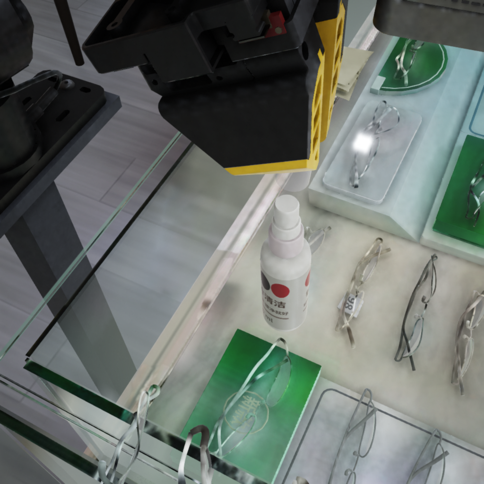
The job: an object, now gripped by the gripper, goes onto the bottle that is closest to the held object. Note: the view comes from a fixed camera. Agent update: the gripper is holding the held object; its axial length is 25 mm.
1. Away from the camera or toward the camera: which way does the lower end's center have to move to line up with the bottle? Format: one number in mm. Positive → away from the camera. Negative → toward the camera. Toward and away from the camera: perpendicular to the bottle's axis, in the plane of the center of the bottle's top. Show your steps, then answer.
Lower end at (292, 178), bottle at (286, 203)
Gap along the axis ≈ 15.8 mm
Pushed straight on, it lands at (291, 200)
Its miss has a component of 3.3 px away from the camera
Scale that way ≈ 1.53 px/mm
Offset = 3.3 / 1.53 = 2.2 mm
Answer: -2.2
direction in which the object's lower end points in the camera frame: [-0.05, 0.56, 0.83]
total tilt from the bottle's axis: 6 deg
